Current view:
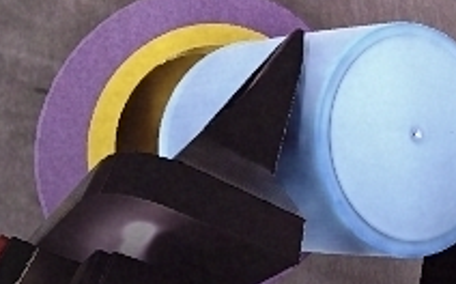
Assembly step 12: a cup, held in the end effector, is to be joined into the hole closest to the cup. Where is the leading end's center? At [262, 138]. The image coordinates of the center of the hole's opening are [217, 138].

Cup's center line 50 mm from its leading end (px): [315, 137]
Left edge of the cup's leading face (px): [158, 140]
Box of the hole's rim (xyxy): [115, 45, 305, 237]
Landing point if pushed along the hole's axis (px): [246, 137]
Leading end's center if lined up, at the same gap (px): [230, 140]
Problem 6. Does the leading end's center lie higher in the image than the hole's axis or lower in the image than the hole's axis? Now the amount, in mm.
0 mm
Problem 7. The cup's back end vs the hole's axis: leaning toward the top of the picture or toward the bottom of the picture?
Up
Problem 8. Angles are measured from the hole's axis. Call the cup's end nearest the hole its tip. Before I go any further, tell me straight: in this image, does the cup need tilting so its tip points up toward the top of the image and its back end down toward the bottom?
Yes
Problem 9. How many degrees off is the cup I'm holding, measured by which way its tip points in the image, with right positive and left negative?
-4°
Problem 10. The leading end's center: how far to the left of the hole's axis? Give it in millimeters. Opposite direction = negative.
-13
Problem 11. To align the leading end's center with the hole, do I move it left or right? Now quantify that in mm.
Left, 13 mm
